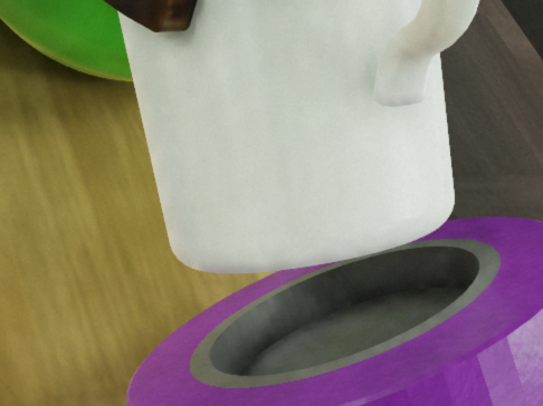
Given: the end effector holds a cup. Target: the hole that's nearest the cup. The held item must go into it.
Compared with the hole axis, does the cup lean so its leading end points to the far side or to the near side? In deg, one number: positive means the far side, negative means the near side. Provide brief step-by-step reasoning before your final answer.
If it were straight, the cup would be seen about 77° from end-on
It's seen about 81° from end-on
Its back end leans 81 - 77 = 4° to the far side, so its leading end points to the near side
Answer: -4
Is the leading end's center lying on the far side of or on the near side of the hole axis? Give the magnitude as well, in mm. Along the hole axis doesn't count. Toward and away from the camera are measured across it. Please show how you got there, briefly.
Leading end at (316, 244), hole at (341, 304)
Gap along the axis ≈ 16.0 mm
Pushed straight in, it lands at (338, 304)
Its miss has a component of 0.7 px to the far side
Scale that way ≈ 1.28 px/mm
Offset = 0.7 / 1.28 = 0.5 mm
Answer: 0.5 mm to the far side
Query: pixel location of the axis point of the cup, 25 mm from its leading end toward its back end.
(299, 139)
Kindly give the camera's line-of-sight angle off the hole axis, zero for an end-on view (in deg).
72
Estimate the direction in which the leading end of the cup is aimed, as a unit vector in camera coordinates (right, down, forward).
[0.16, 0.97, 0.19]
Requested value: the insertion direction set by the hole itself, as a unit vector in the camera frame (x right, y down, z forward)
[0.34, 0.91, 0.25]
